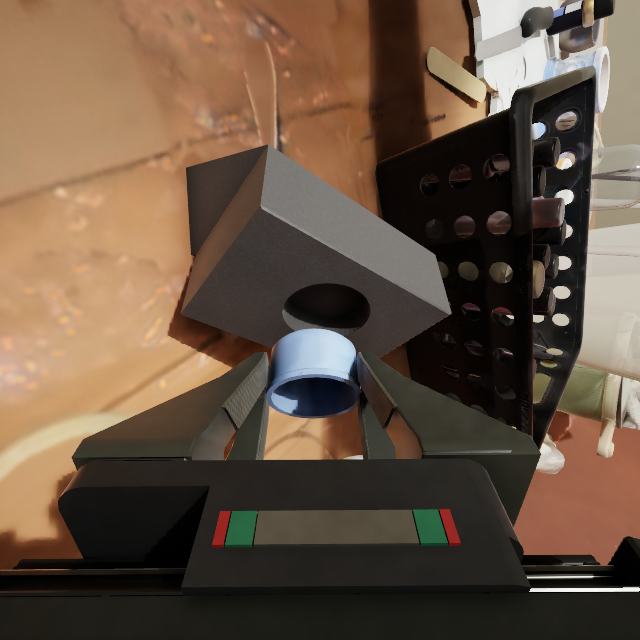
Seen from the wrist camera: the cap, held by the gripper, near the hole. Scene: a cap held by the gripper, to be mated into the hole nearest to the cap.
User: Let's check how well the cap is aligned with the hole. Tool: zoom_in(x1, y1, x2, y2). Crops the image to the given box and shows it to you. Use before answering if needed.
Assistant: zoom_in(220, 260, 400, 440)
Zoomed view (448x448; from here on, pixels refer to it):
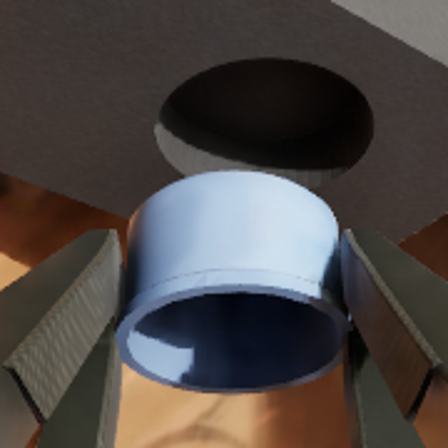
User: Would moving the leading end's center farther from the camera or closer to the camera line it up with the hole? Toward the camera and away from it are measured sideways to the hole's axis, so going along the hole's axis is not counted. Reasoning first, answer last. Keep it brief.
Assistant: Leading end at (232, 225), hole at (265, 133)
Gap along the axis ≈ 15.3 mm
Pushed straight in, it lands at (232, 146)
Its miss has a component of 13.0 px farther from the camera
Scale that way ≈ 3.77 px/mm
Offset = 13.0 / 3.77 = 3.4 mm
So: Closer
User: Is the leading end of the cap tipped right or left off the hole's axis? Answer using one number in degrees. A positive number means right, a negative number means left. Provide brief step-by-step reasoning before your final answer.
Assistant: Leading end at (232, 225)
20 mm back along its center line: (234, 344)
If it were straight, that would be at (233, 344)
The difference has a component of 1.1 px right
At about 7.06 px/mm, that's 1.1 / 7.06 = 0.2 mm
Its tail end leans asin(0.2 / 20) = 1° that way, so its leading end points left
So: -1
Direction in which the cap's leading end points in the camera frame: [-0.02, -0.79, 0.61]
